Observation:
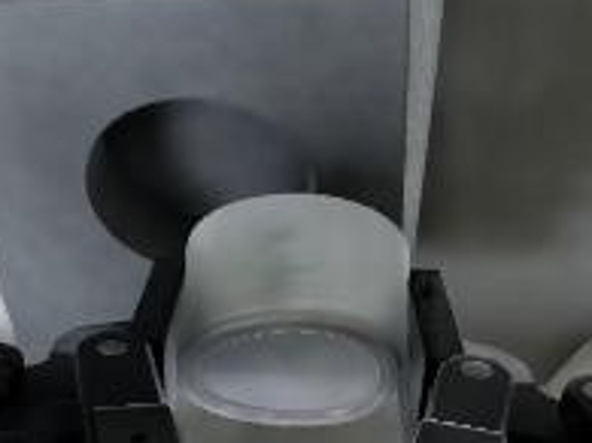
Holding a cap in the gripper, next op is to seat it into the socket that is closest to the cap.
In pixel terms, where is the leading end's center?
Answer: [298, 261]

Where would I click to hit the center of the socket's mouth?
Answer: [200, 192]

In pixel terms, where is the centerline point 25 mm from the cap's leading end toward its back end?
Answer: [292, 372]

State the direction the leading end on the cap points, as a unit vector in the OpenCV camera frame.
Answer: [0.05, -0.73, 0.68]

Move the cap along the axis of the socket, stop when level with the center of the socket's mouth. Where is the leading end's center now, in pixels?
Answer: [299, 240]

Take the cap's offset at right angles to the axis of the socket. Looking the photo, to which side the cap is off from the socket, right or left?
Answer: Right

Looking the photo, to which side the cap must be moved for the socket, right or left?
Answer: Left

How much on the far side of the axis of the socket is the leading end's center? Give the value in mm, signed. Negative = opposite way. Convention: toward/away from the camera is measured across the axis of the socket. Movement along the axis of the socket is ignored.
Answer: +10

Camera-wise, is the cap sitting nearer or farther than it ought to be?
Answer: farther

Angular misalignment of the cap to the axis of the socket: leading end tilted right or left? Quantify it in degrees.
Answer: left, 1°

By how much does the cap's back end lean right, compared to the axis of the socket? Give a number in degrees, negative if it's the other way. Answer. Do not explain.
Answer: +1

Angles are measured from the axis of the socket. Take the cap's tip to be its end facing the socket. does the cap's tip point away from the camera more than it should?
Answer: no

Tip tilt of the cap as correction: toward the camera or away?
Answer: As correction, the tip should be tilted 9° away from the camera.
